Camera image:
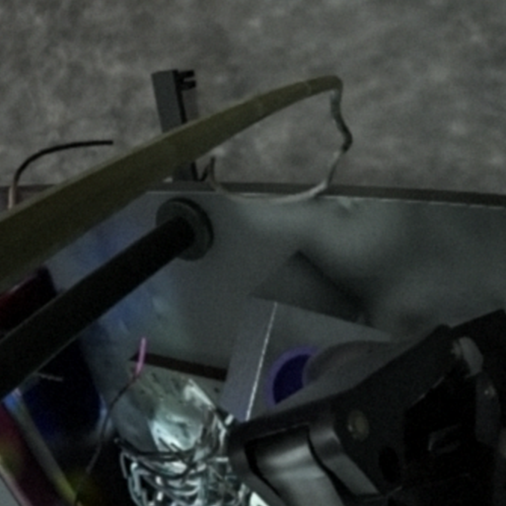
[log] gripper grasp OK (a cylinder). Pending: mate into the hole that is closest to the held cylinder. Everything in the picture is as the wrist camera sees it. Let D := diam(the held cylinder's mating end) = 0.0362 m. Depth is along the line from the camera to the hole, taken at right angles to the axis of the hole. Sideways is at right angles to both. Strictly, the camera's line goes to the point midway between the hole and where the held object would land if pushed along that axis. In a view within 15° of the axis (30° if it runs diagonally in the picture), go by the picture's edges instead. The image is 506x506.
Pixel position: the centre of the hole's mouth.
[303, 387]

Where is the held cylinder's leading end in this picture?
[323, 376]

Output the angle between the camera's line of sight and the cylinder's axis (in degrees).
28°

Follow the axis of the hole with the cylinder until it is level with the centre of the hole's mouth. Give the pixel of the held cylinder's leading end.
[296, 365]

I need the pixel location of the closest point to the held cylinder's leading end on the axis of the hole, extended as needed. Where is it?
[331, 400]

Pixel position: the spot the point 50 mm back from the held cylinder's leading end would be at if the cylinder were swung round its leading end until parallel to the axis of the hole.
[376, 396]

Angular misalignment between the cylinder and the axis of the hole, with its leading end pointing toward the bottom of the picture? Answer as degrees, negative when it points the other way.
5

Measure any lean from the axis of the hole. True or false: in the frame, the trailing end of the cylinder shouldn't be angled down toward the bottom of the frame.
False

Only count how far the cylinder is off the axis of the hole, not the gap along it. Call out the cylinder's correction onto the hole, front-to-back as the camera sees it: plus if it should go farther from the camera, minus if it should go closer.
+10 mm

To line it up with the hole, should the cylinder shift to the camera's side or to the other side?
the other side

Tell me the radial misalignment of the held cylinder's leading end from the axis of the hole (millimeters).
14 mm
